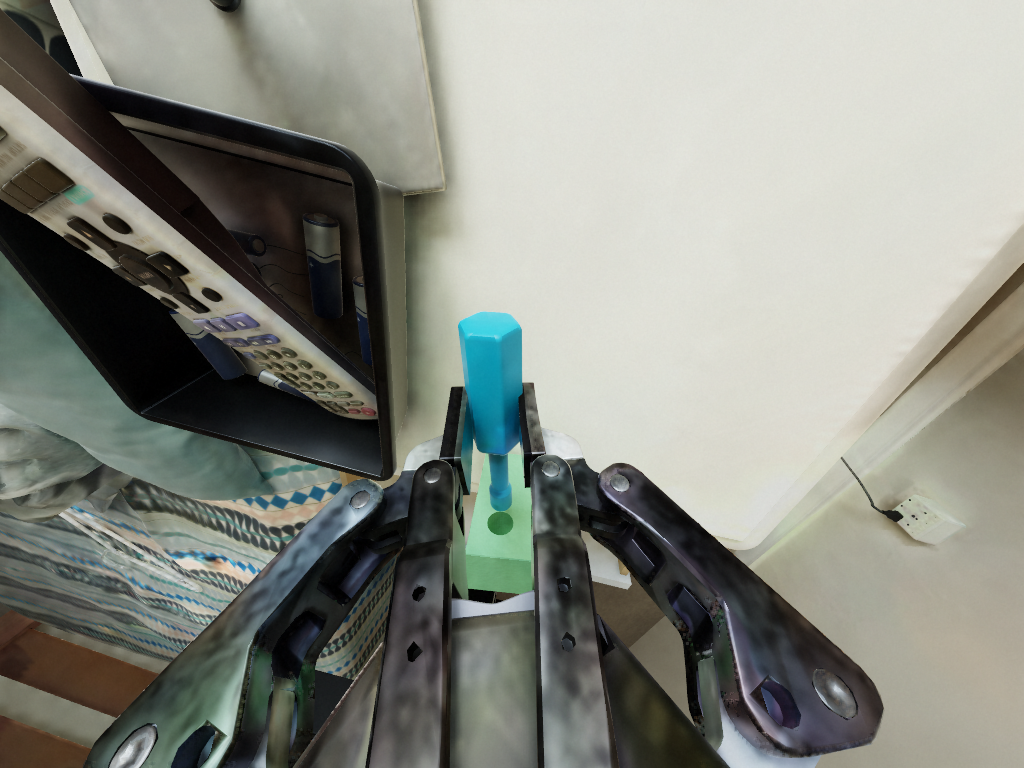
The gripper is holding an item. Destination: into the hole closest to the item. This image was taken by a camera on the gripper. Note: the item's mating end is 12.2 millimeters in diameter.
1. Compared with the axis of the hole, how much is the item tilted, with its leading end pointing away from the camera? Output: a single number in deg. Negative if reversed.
7
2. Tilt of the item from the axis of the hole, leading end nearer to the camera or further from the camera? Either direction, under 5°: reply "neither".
further
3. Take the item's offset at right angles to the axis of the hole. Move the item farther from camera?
No
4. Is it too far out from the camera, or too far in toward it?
Too far out from the camera, 1.6 mm.
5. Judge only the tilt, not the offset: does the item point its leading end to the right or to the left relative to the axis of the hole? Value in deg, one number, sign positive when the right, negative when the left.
4
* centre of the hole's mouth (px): (500, 522)
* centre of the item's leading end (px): (501, 501)
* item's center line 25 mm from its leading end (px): (499, 473)
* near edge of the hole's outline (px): (499, 535)
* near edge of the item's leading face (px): (500, 512)
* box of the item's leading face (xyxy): [490, 491, 512, 511]
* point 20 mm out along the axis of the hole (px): (501, 499)
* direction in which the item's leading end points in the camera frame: [0.01, 0.79, 0.61]
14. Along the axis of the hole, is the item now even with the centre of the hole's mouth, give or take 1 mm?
no
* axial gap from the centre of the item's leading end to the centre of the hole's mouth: 16.4 mm
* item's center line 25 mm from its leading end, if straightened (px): (503, 468)
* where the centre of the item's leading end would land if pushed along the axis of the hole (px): (500, 520)
